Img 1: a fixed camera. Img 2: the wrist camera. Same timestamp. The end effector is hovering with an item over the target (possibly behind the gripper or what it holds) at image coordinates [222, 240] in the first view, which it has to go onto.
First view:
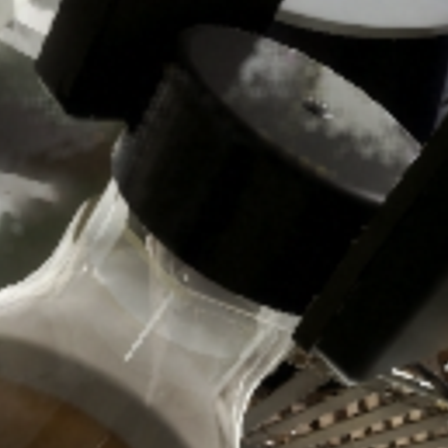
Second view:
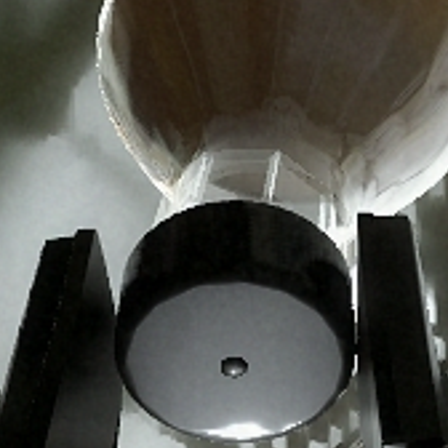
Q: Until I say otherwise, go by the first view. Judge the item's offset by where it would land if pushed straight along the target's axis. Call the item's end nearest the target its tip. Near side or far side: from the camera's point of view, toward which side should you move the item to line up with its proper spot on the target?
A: Near side
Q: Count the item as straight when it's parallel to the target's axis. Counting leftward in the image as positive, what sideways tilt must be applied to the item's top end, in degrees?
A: -4°
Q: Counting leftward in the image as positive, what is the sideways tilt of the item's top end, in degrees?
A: 4°
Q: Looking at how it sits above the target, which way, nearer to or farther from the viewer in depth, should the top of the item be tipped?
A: Toward the viewer
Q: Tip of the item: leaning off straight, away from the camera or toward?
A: Toward
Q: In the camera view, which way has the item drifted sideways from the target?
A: To the right
